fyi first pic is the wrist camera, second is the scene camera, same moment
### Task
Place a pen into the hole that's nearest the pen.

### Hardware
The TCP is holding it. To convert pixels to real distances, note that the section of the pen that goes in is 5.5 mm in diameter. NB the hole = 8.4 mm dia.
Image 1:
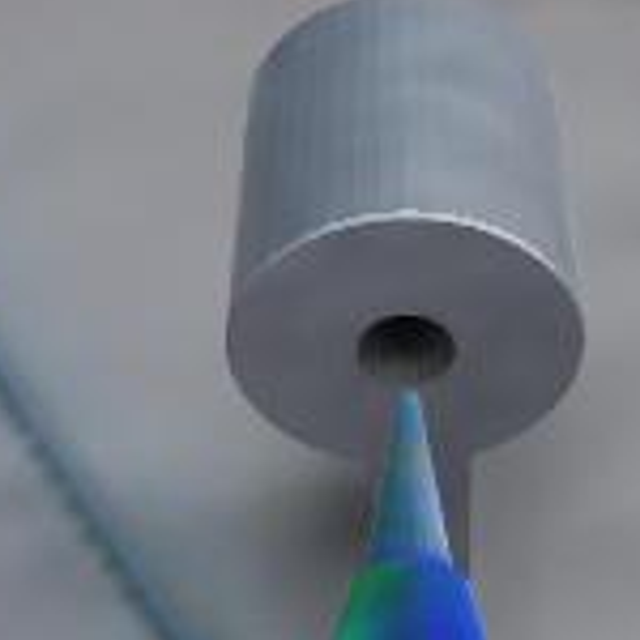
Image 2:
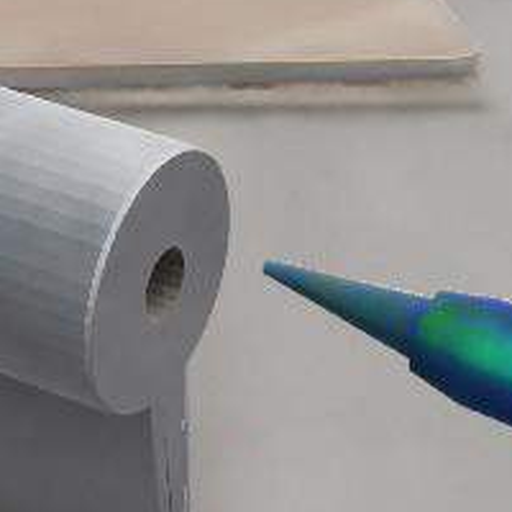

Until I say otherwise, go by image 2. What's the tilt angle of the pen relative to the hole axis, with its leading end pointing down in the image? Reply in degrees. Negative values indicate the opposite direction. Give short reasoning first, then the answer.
Leading end at (266,266)
20 mm back along its center line: (440,335)
If it were straight, that would be at (443,323)
The difference has a component of 12.1 px down in the image
At about 10.01 px/mm, that's 12.1 / 10.01 = 1.2 mm
Its back end leans asin(1.2 / 20) = 3° that way, so its leading end points up in the image
Answer: -3
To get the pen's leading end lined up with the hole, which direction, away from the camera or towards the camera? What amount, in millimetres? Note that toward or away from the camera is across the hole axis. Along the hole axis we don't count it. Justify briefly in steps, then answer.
Image 2: leading end at (266,266), hole at (165,284)
Image 1: leading end at (408,397), hole at (406,350)
Let g be the gap along the axis, d the offset away from image 2's camera, and s the offset downward in image 2
s ≈ -5.2 mm
In image 2 it looks 9.3 mm out along the axis: 0.91 g + 0.42 d + 0.01 s = 9.3
In image 1 it looks 0.1 mm across the axis (right is positive): 0.78 d - 0.62 s = 0.1
Solving: g = 12.1 mm, d = -4.0 mm
Answer: 4.0 mm away
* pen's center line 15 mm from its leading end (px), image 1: (408,551)
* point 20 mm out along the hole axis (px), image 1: (409,525)
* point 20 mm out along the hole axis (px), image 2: (329,339)
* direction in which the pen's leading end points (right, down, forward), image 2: [-0.89, -0.38, 0.24]
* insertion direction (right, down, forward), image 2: [-0.91, -0.32, 0.28]
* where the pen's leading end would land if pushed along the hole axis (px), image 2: (164,233)
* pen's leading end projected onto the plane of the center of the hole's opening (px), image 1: (406,295)
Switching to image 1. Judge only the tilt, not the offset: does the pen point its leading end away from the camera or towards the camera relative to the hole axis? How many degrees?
4° towards
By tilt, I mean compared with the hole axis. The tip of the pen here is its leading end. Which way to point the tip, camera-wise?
Away from the camera.
